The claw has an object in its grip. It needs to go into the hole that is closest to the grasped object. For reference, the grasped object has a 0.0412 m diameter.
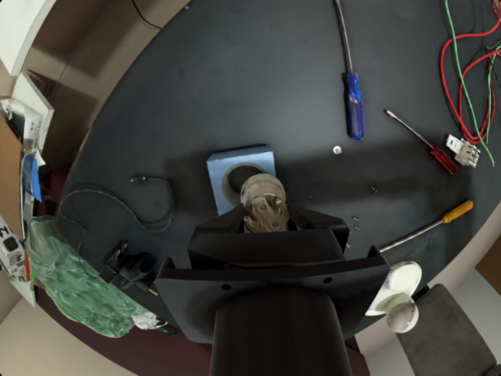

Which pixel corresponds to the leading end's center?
(262, 194)

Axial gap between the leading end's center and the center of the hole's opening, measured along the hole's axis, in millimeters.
Hard to tell at this size: roughly 7 to 29 mm. A closer look would help.

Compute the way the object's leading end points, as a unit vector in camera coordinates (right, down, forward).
[0.00, -0.40, 0.91]

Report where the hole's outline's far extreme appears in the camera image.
(246, 206)

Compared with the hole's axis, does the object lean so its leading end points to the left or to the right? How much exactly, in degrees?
left, 1°

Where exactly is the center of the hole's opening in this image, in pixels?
(246, 186)

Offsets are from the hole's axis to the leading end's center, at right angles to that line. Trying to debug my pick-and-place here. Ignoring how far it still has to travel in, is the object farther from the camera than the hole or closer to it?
Farther

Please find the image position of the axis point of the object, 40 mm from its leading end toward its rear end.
(265, 216)

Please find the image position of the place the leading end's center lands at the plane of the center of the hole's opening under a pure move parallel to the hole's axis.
(262, 190)

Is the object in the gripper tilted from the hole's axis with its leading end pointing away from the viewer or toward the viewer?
toward

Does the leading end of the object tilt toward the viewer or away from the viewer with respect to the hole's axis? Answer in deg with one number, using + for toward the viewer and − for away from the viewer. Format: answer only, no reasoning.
3

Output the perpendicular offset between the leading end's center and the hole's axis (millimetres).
15.9 mm
